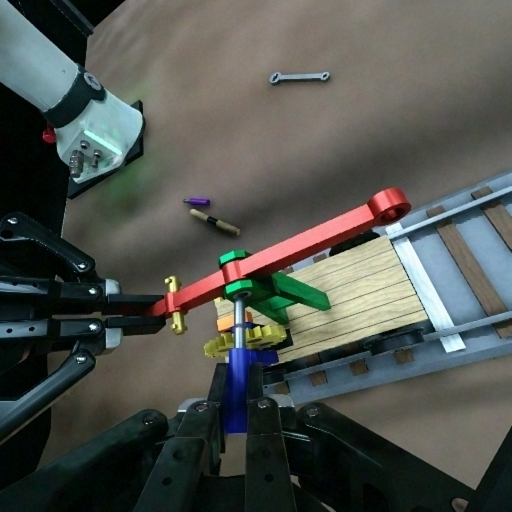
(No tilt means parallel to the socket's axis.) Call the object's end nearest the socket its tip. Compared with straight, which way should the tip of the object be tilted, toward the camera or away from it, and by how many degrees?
Toward the camera, 5°
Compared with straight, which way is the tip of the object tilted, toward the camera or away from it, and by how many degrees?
Away from the camera, 5°
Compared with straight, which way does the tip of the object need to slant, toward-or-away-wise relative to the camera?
Toward the camera
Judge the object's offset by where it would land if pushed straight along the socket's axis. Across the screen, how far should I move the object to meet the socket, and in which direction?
2.3 mm to the right
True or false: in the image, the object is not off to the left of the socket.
False
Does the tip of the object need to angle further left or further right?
Further left
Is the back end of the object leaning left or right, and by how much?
Left, 11°
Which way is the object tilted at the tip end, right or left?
Right
